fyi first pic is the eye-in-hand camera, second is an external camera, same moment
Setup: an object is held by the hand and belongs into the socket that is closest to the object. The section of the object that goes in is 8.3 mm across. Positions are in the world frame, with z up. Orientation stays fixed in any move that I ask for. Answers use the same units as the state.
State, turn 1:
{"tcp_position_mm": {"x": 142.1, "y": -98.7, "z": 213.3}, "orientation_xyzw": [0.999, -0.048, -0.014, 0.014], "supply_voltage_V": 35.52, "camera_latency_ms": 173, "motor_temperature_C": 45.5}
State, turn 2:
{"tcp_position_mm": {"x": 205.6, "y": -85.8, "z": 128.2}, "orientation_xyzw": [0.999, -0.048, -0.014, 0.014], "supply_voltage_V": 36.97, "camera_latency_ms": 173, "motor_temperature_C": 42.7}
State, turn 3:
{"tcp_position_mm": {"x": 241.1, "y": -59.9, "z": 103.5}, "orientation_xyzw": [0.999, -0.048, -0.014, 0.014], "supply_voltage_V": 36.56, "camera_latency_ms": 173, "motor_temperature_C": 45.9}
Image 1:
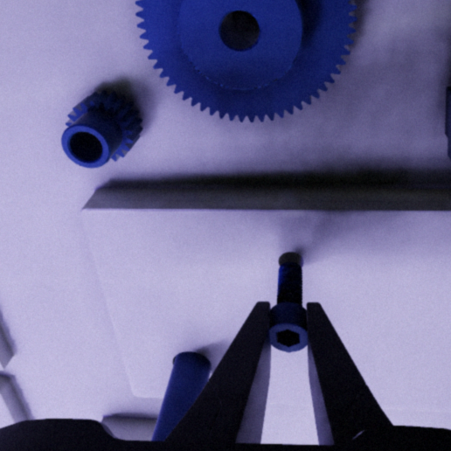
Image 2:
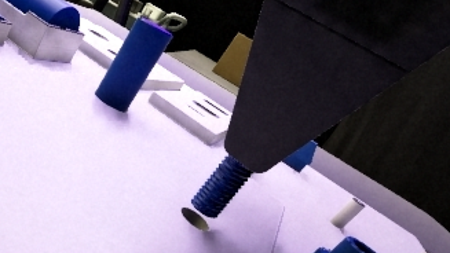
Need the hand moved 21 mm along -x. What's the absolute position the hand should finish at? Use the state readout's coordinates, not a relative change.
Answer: {"x": 220.1, "y": -59.9, "z": 103.5}

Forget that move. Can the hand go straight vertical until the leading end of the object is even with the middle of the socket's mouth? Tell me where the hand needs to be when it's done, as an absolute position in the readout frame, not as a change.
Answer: {"x": 241.1, "y": -59.9, "z": 99.6}

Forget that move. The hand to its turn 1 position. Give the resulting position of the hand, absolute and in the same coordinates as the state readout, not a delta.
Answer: {"x": 142.1, "y": -98.7, "z": 213.3}
